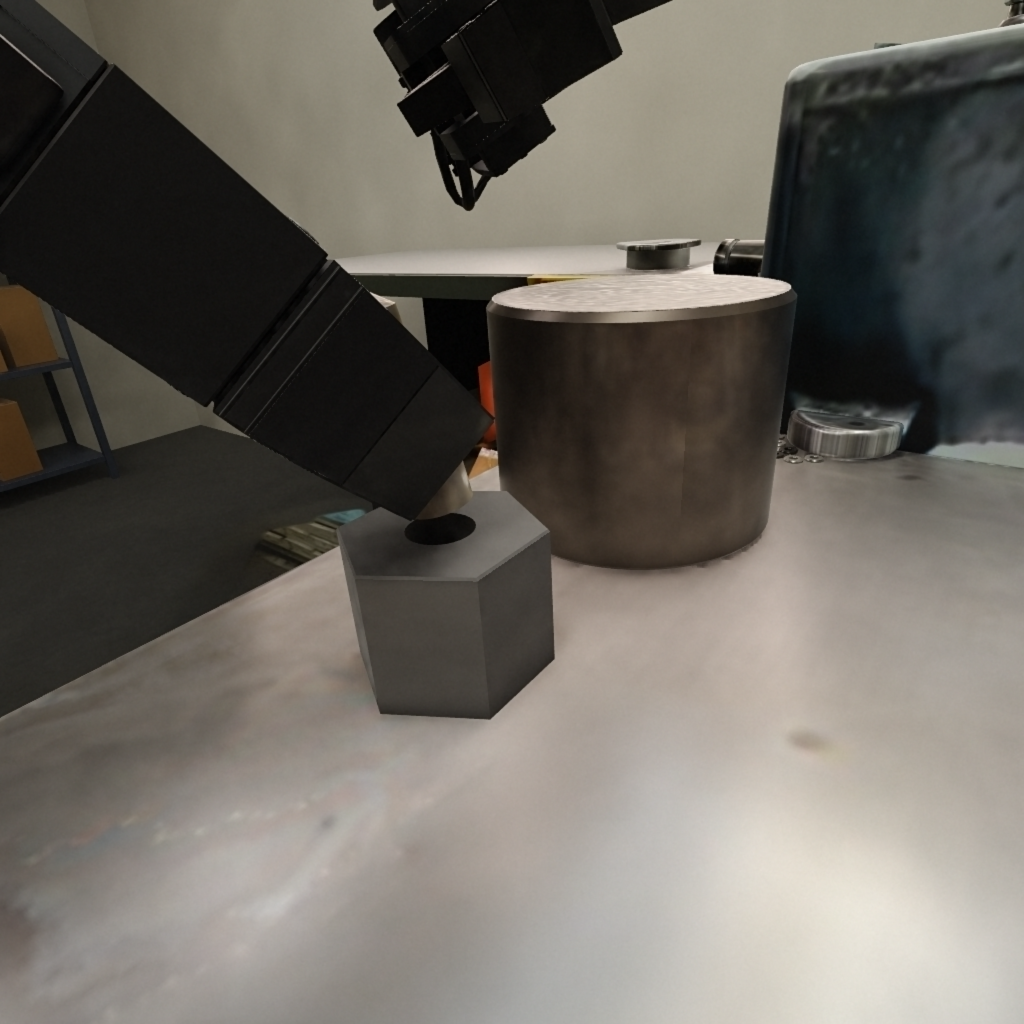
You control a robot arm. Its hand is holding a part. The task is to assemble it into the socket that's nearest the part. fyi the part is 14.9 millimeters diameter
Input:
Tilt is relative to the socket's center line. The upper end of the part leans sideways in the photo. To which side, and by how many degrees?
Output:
Left, 10.8°

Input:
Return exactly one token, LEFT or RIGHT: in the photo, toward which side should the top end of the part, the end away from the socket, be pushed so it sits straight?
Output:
RIGHT

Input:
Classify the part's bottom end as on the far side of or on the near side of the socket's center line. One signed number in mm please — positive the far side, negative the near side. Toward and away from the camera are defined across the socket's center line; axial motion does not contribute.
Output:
0.1

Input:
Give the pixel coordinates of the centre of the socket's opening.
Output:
(440, 528)

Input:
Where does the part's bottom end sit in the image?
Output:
(439, 502)

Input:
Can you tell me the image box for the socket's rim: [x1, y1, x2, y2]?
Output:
[404, 512, 475, 544]

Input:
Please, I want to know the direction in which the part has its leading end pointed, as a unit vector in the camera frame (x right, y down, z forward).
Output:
[0.24, 0.87, 0.43]

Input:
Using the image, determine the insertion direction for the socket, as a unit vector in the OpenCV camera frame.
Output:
[0.06, 0.90, 0.42]

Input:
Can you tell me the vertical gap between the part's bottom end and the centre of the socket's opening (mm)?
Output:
6.2 mm

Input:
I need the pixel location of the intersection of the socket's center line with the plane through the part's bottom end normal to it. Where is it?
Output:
(437, 502)
